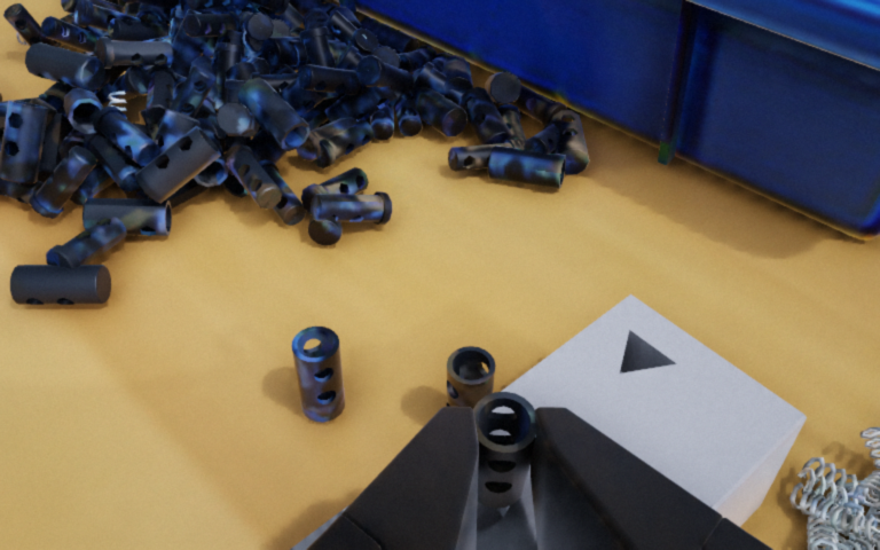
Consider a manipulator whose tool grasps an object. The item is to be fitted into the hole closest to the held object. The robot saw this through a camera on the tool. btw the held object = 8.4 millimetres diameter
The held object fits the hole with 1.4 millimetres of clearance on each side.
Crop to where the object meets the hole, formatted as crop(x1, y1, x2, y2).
crop(370, 340, 580, 550)
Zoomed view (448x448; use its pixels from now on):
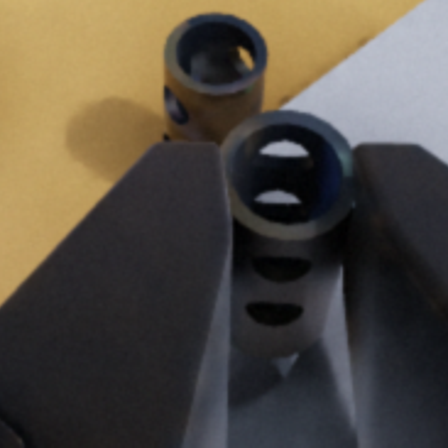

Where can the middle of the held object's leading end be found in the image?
(268, 300)

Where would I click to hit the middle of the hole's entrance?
(216, 327)

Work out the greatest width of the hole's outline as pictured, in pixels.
170

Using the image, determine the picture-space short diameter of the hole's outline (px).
151

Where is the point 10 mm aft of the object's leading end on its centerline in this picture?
(278, 233)

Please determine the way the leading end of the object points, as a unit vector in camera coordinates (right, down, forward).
[-0.01, 0.61, 0.80]

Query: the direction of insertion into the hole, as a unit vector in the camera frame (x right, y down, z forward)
[0.00, 0.71, 0.71]

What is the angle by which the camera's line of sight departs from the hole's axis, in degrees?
30

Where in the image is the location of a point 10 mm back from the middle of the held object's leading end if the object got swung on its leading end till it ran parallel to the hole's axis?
(275, 214)

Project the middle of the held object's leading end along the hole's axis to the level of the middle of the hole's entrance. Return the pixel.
(267, 308)

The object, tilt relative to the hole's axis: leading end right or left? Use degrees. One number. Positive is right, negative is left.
-1

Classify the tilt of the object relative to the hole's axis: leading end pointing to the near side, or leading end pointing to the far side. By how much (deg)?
7 deg to the far side

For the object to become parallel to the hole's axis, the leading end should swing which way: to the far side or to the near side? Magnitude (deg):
7 deg to the near side

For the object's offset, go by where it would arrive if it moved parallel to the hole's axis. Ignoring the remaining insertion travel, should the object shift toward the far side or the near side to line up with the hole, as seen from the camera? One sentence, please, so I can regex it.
It should shift toward the near side.

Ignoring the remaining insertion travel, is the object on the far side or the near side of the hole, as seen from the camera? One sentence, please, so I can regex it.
It is on the far side.
